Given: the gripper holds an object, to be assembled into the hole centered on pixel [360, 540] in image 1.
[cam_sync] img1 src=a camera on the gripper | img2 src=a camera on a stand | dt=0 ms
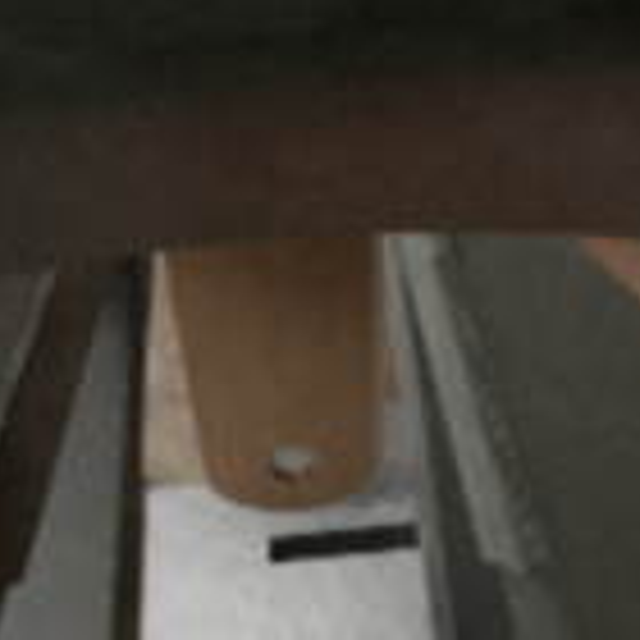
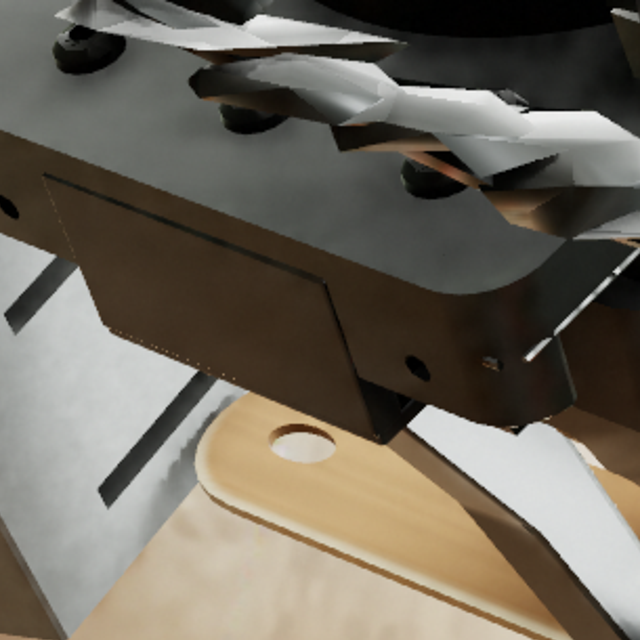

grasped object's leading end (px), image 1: (297, 506)
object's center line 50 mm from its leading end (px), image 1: (278, 295)
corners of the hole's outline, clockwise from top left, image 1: (268, 537), (452, 517), (455, 544), (269, 563)
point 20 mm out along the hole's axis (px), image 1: (328, 491)
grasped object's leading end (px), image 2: (223, 416)
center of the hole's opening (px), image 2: (161, 429)
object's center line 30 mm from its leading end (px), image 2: (412, 490)
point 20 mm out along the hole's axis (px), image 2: (298, 441)
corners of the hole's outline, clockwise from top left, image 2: (214, 351), (224, 372), (107, 510), (96, 489)
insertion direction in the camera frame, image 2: [-0.79, -0.07, 0.60]
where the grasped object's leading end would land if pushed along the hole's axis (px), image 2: (213, 415)
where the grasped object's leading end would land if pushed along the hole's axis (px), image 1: (300, 510)
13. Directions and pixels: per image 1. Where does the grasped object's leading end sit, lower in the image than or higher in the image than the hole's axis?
higher
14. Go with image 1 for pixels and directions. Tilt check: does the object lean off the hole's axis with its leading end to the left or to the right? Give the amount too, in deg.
left, 10°
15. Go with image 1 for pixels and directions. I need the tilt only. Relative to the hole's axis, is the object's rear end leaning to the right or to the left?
right
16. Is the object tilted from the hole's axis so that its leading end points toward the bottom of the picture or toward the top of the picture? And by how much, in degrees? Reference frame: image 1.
down, 7°
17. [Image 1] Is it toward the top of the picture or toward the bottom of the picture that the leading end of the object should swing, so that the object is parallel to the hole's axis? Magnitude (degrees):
up, 7°
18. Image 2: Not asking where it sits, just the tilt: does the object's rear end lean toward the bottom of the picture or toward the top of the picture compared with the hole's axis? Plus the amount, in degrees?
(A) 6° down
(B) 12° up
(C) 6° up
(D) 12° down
D
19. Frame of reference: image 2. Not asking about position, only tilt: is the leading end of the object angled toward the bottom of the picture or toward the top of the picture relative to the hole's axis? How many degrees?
up, 12°
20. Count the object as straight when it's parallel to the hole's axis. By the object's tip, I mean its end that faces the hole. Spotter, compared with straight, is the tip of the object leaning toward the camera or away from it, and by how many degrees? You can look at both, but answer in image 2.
Away from the camera, 3°
